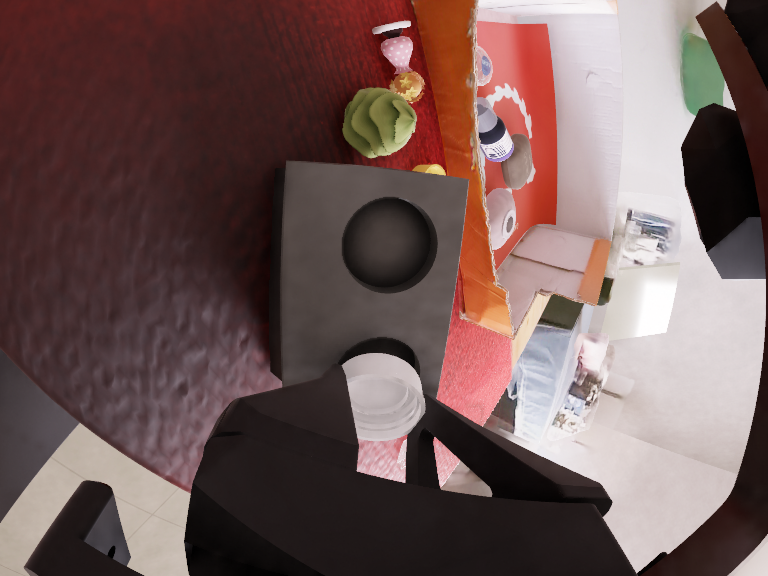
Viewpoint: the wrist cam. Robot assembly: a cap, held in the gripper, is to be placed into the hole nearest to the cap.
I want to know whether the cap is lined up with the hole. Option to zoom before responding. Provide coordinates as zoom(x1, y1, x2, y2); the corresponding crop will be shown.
zoom(290, 280, 450, 440)
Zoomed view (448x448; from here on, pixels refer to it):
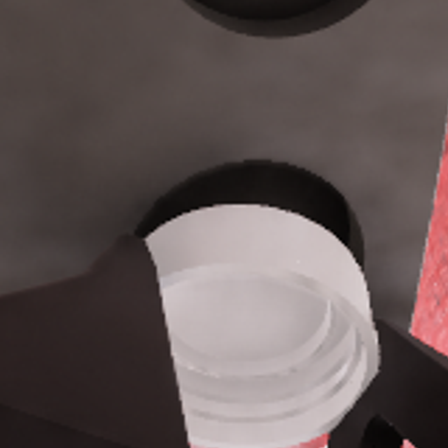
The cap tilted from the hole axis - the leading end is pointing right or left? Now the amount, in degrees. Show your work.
Leading end at [243, 295]
10 mm back along its center line: [241, 346]
If it were straight, that would be at [256, 336]
The difference has a component of 18.2 px left
At about 7.81 px/mm, that's 18.2 / 7.81 = 2.3 mm
Its rear end leans asin(2.3 / 10) = 13° that way, so its leading end points right
=> Right, 13 degrees
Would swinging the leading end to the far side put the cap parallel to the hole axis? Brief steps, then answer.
Leading end at [243, 295]
10 mm back along its center line: [241, 346]
If it were straight, that would be at [256, 336]
The difference has a component of 6.9 px to the far side
At about 6.2 px/mm, that's 6.9 / 6.2 = 1.1 mm
Its rear end leans asin(1.1 / 10) = 6° that way, so its leading end points to the near side
=> Yes
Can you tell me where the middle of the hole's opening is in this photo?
[247, 270]
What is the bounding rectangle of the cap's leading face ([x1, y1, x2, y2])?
[123, 198, 364, 377]
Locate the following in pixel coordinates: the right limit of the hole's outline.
[362, 232]
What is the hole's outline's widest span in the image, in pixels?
242 px
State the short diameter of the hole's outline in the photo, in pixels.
203 px
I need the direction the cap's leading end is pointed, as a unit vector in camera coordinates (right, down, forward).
[0.02, -0.43, 0.90]
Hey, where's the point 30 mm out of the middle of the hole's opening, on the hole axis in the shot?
[291, 399]
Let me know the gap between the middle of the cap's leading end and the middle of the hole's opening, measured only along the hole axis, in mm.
6.2 mm
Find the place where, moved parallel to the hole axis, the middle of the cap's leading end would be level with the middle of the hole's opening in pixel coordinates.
[236, 272]
